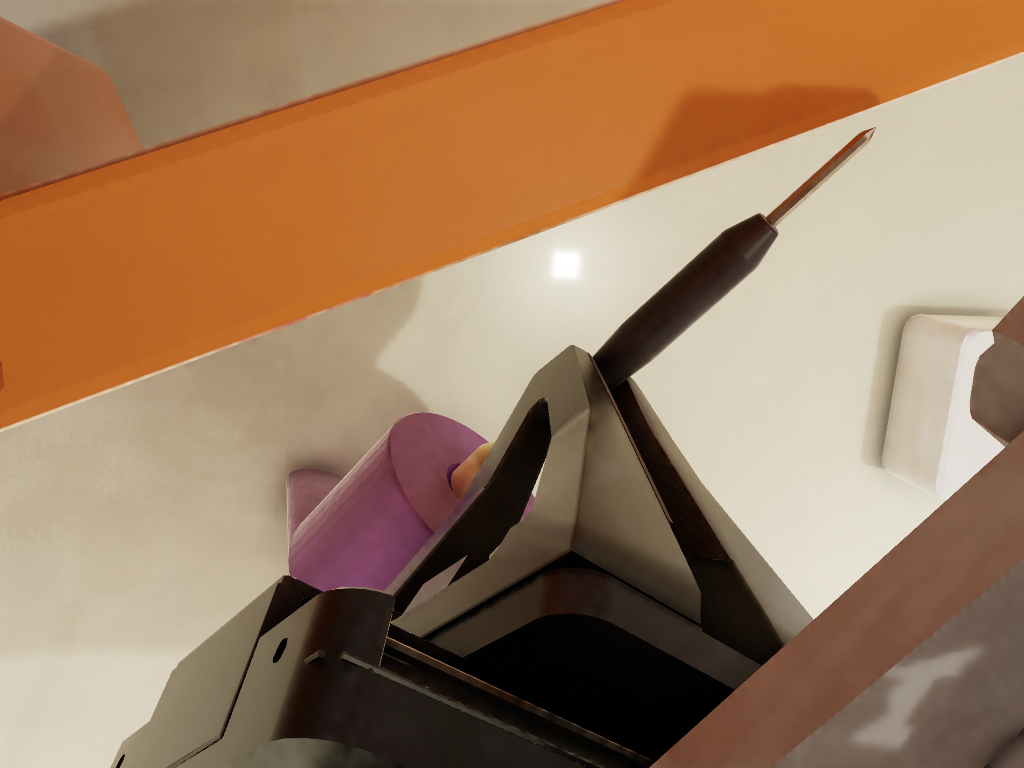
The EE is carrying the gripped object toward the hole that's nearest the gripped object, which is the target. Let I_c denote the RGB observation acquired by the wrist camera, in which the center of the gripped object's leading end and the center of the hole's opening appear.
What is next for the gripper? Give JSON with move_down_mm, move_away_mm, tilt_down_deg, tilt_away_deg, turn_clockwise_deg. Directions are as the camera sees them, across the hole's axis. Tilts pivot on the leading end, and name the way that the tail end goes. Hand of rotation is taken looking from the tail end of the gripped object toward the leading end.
{"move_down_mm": 0.0, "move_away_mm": 3.2, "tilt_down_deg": -1, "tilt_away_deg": 6, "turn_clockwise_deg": 0}

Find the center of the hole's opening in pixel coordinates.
(473, 489)

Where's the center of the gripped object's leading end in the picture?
(469, 493)

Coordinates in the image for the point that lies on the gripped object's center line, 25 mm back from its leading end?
(538, 431)

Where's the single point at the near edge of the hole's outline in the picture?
(460, 501)

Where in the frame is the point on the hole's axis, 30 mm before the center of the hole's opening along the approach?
(557, 408)

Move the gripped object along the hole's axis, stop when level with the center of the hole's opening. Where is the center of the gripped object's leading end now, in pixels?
(468, 494)

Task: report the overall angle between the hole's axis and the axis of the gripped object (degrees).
6.5
